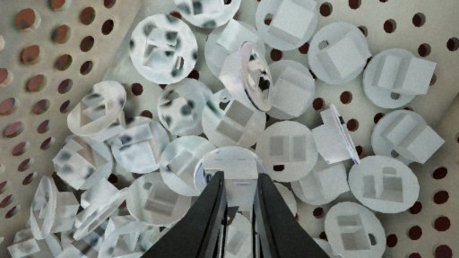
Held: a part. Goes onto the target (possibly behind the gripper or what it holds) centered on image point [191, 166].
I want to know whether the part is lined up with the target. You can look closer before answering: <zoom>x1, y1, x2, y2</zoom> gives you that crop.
<zoom>120, 48, 330, 258</zoom>
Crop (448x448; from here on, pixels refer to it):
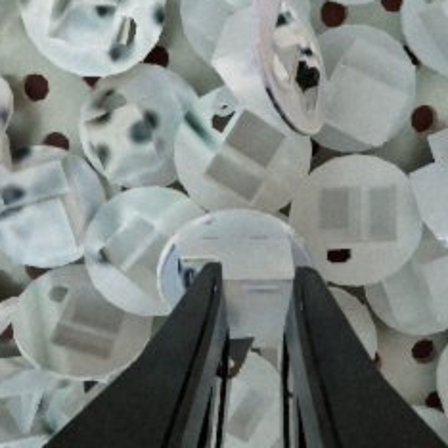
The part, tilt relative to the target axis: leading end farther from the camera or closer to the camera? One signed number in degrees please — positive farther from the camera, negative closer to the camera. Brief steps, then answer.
Leading end at (235, 272)
20 mm back along its center line: (237, 338)
If it were straight, that would be at (238, 311)
The difference has a component of 29.4 px farther from the camera
At about 5.29 px/mm, that's 29.4 / 5.29 = 5.6 mm
Its rear end leans asin(5.6 / 20) = 16° that way, so its leading end points closer to the camera
Final answer: -16
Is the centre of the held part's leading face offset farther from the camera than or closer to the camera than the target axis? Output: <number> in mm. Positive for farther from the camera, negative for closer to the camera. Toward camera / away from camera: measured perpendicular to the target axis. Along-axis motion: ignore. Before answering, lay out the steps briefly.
Leading end at (235, 272), target at (151, 252)
Gap along the axis ≈ 16.4 mm
Pushed straight on, it lands at (233, 250)
Its miss has a component of 16.1 px closer to the camera
Scale that way ≈ 3.9 px/mm
Offset = 16.1 / 3.9 = 4.1 mm
Final answer: -4.1
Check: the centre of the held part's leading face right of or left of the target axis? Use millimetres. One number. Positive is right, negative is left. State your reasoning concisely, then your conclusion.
Leading end at (235, 272), target at (151, 252)
Gap along the axis ≈ 16.4 mm
Pushed straight on, it lands at (233, 250)
Its miss has a component of 80.3 px right
Scale that way ≈ 4.03 px/mm
Offset = 80.3 / 4.03 = 19.9 mm
Final answer: 19.9
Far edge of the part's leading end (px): (221, 331)
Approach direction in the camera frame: [-0.02, -0.14, 0.99]
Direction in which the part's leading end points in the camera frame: [-0.01, -0.42, 0.91]
